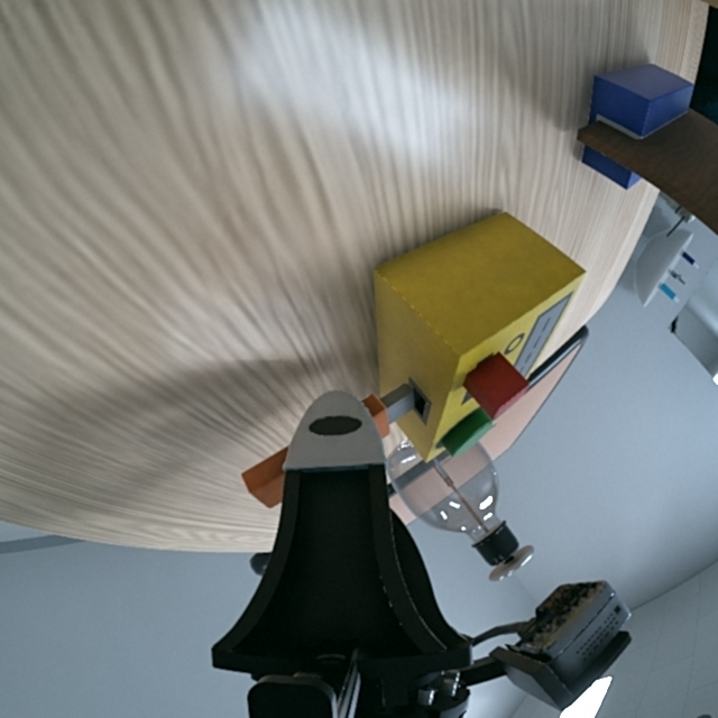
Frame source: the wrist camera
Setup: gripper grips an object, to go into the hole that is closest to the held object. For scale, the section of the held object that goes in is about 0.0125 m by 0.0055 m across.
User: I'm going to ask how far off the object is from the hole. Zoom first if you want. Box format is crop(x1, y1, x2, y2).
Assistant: crop(350, 320, 470, 440)
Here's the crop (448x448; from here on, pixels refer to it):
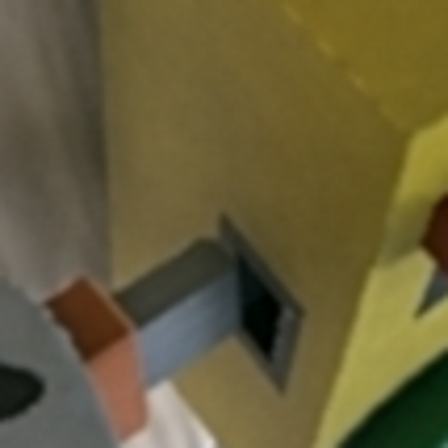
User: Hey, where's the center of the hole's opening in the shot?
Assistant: (254, 308)
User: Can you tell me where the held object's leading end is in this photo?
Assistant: (229, 279)
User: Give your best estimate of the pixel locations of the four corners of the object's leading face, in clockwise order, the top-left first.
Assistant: (210, 228), (243, 261), (246, 327), (216, 295)
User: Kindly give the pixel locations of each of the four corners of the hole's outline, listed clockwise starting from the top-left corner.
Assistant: (238, 253), (280, 305), (269, 360), (231, 311)
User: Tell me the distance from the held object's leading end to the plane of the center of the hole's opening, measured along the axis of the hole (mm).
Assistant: 3.3
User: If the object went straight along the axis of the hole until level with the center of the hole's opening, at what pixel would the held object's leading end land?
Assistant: (254, 263)
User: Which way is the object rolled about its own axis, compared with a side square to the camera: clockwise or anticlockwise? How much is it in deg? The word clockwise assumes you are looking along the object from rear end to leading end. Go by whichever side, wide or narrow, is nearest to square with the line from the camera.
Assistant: 30° anticlockwise
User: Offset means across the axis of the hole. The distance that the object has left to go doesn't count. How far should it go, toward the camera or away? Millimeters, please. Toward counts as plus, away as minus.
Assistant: -8.2 mm
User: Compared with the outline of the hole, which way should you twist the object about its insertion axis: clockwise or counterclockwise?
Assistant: Twist it clockwise.
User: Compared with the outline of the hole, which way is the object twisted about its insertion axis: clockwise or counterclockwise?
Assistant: It's twisted counterclockwise.
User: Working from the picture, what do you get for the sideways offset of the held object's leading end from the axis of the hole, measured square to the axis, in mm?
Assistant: 9.2
